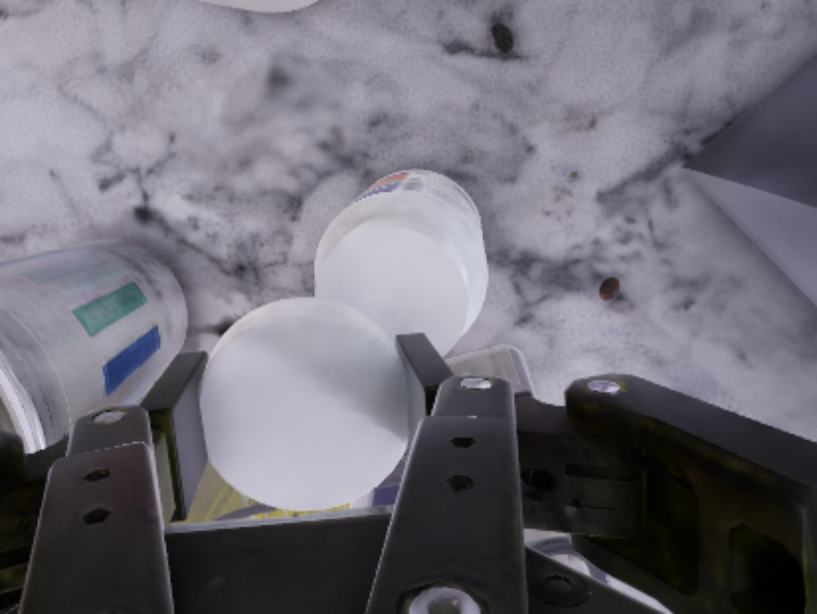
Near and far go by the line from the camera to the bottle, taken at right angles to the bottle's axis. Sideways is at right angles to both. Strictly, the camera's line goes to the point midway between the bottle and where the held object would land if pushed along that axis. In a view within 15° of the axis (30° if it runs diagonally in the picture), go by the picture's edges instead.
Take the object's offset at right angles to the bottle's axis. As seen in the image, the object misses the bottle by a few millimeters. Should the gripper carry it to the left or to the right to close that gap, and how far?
To the right, 9.4 mm
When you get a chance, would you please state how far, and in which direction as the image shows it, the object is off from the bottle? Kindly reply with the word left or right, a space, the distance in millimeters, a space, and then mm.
left 9.4 mm
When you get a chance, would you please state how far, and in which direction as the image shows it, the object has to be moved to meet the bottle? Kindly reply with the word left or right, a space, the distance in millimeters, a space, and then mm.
right 9.4 mm
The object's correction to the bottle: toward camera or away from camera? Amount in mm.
Toward camera, 18.5 mm.
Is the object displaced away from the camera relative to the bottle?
Yes
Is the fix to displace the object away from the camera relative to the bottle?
No
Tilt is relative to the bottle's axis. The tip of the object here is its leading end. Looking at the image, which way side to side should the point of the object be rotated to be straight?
Right
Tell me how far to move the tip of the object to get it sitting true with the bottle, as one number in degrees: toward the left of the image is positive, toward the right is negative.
-12°
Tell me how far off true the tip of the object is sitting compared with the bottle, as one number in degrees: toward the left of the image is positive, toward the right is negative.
12°
